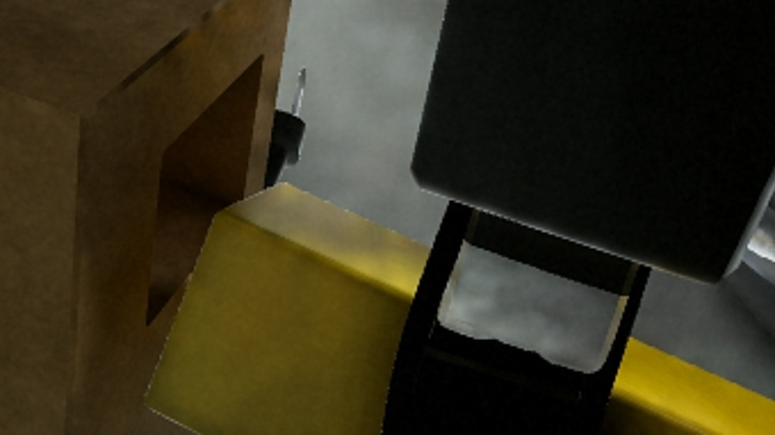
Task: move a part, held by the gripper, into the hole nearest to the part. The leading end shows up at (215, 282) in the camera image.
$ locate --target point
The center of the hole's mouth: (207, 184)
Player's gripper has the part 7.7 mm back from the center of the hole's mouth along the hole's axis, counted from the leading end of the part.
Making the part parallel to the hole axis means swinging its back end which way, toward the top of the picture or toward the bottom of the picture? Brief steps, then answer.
Leading end at (215, 282)
20 mm back along its center line: (348, 346)
If it were straight, that would be at (351, 336)
The difference has a component of 10.5 px toward the bottom of the picture
At about 7.85 px/mm, that's 10.5 / 7.85 = 1.3 mm
Its back end leans asin(1.3 / 20) = 4° that way, so its leading end points toward the top of the picture
Final answer: Up
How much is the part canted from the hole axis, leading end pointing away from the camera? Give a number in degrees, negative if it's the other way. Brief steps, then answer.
If it were straight, the part would be seen about 74° from end-on
It's seen about 77° from end-on
Its back end leans 77 - 74 = 3° further from the camera, so its leading end points nearer to the camera
Final answer: -3
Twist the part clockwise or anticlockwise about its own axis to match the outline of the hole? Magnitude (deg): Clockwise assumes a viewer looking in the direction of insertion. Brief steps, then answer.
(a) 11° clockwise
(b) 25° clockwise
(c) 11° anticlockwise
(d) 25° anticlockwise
Across its leading end, its midline runs from (181, 372) to (250, 192)
Matched to the hole, that would run from (199, 351) to (233, 207)
So it's rolled about 25° clockwise
Final answer: d
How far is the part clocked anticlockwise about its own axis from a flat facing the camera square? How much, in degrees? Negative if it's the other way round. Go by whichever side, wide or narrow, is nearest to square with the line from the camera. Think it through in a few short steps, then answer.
Across its leading end, its midline runs from (181, 372) to (250, 192)
Square to the camera, that would run from (170, 377) to (259, 192)
So it's rolled about 20° anticlockwise
Final answer: 20
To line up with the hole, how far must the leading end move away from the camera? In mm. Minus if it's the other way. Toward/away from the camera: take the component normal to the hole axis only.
4.1
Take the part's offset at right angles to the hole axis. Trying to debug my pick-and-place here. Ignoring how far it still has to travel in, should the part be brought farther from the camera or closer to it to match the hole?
Farther
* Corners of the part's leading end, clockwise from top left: (214, 208), (280, 178), (216, 343), (138, 407)
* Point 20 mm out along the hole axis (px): (335, 231)
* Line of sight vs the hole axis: 72°
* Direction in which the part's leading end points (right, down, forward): [-0.91, -0.37, 0.21]
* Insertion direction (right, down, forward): [-0.93, -0.29, 0.24]
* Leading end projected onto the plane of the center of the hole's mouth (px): (165, 263)
